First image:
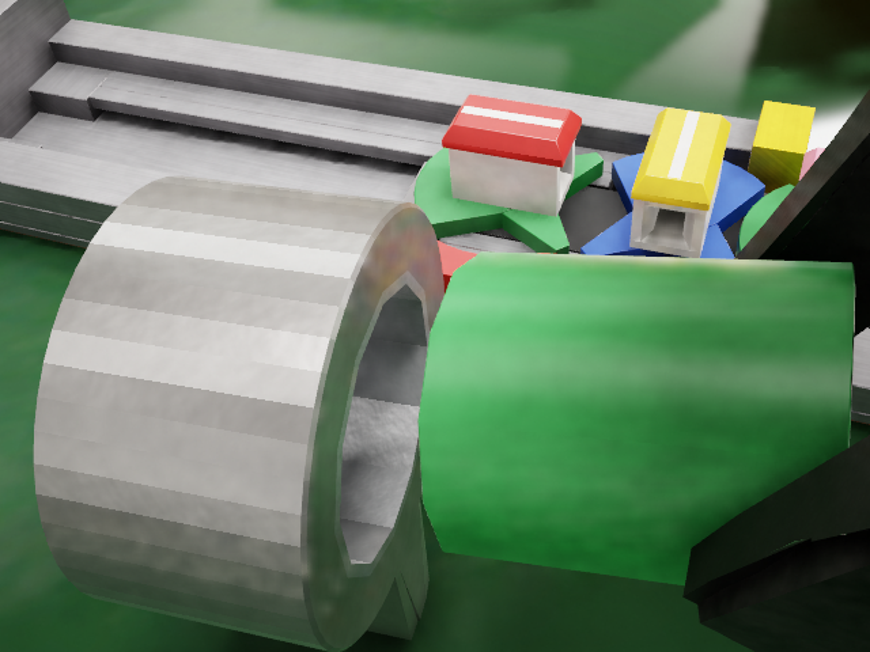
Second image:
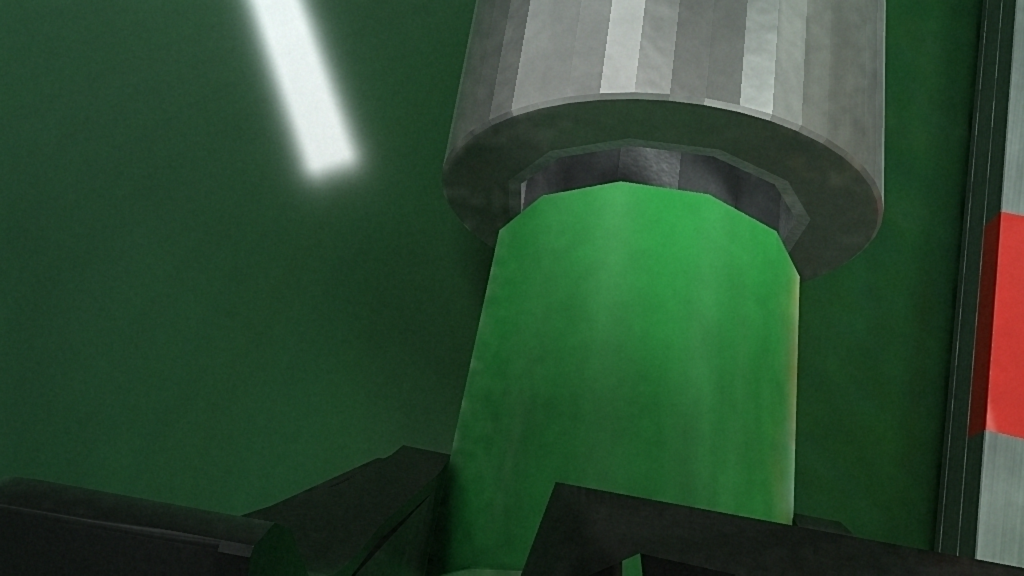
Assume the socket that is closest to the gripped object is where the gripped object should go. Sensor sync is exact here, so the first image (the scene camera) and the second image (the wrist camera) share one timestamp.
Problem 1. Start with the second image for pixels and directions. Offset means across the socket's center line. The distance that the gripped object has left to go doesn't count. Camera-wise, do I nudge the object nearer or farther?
farther
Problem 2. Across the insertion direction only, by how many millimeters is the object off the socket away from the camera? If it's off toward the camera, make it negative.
-12.1 mm
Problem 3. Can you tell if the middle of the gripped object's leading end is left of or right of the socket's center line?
left
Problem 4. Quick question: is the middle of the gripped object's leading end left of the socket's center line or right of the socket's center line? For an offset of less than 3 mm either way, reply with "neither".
neither
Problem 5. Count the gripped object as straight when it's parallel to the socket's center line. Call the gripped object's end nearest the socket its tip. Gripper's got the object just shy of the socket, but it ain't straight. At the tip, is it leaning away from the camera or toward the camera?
Away
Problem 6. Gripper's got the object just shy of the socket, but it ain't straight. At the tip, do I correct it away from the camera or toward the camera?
Toward
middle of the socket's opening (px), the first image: (388, 424)
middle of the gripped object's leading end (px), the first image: (472, 403)
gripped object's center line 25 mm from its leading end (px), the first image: (633, 417)
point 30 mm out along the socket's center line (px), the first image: (563, 454)
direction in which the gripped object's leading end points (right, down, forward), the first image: [-0.93, -0.05, 0.35]
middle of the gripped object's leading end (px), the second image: (642, 272)
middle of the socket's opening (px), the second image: (652, 217)
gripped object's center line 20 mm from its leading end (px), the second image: (628, 386)
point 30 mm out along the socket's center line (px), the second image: (635, 380)
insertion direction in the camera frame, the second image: [0.15, -0.92, 0.36]
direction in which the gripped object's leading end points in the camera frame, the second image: [0.17, -0.85, 0.49]
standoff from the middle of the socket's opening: 15.8 mm
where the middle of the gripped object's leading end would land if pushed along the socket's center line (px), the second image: (652, 184)
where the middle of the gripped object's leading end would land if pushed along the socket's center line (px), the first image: (377, 388)
